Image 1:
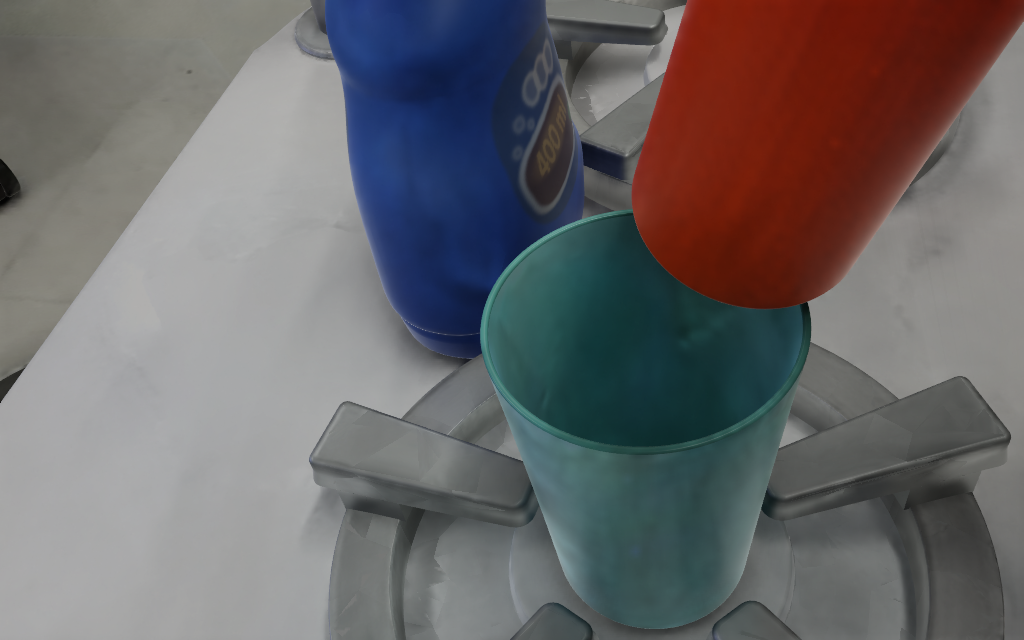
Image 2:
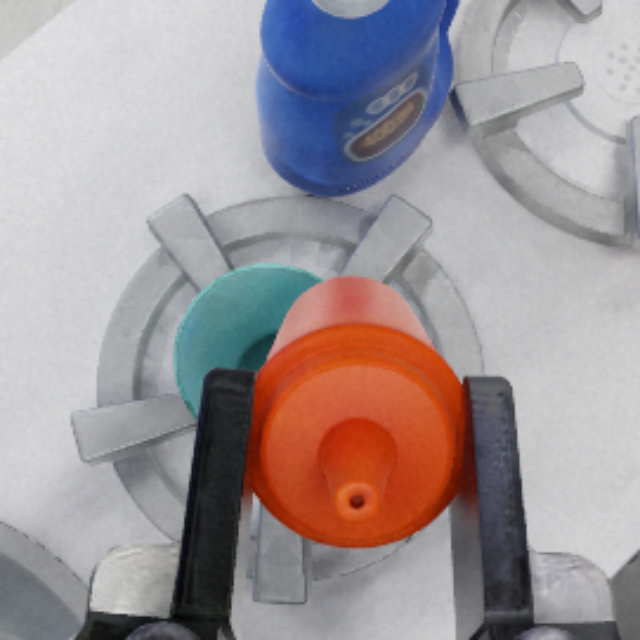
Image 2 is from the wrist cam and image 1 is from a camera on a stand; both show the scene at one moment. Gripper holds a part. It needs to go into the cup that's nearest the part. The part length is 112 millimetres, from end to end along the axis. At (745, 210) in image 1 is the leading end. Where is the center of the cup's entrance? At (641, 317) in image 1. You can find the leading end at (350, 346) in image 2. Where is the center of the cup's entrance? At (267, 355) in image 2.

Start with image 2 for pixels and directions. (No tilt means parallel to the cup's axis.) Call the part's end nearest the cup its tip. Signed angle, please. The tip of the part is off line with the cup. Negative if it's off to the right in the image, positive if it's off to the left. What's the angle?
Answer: 2°
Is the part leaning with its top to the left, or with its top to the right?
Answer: Top to the right
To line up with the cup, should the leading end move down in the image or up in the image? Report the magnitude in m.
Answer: down, 0.0013 m
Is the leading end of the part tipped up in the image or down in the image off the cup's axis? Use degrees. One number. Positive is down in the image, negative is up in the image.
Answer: -18
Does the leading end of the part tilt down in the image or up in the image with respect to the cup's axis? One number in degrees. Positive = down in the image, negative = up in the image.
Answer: -18
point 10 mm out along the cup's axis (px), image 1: (639, 270)
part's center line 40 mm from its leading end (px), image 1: (840, 12)
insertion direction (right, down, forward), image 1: [0.13, 0.66, 0.74]
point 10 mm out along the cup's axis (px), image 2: (263, 350)
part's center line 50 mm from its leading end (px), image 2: (353, 390)
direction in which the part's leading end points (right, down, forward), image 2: [-0.02, 0.05, 1.00]
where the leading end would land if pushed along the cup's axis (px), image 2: (351, 351)
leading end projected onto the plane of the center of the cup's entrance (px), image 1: (743, 247)
